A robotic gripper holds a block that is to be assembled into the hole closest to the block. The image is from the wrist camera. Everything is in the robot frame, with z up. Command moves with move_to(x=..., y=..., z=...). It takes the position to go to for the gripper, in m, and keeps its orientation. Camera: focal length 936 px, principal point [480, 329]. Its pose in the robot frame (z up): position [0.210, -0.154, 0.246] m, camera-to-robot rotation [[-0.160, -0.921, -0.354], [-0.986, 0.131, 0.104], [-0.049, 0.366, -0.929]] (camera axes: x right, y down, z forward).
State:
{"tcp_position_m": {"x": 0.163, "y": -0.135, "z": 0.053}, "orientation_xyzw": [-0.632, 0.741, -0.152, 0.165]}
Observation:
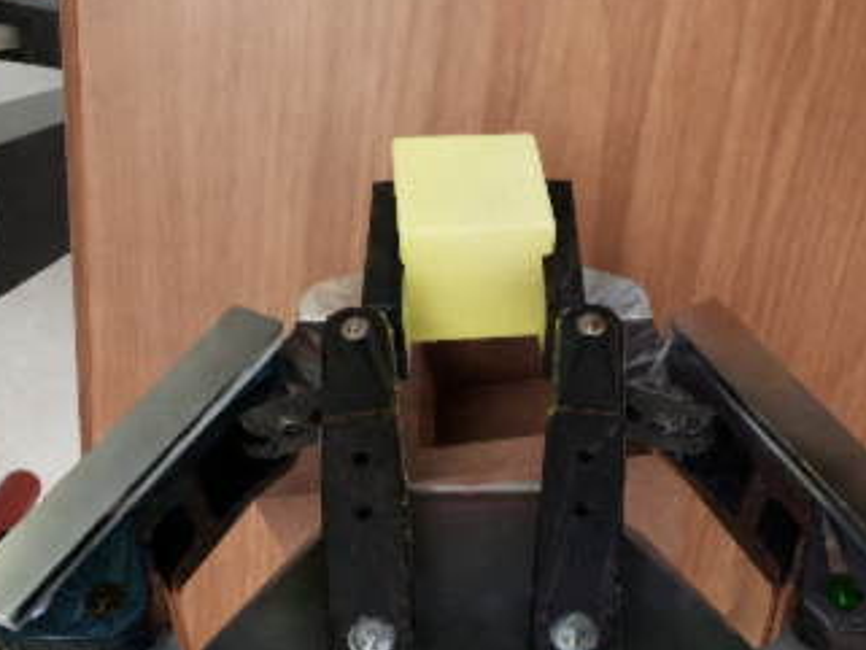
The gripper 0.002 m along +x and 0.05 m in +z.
move_to(x=0.165, y=-0.135, z=0.103)
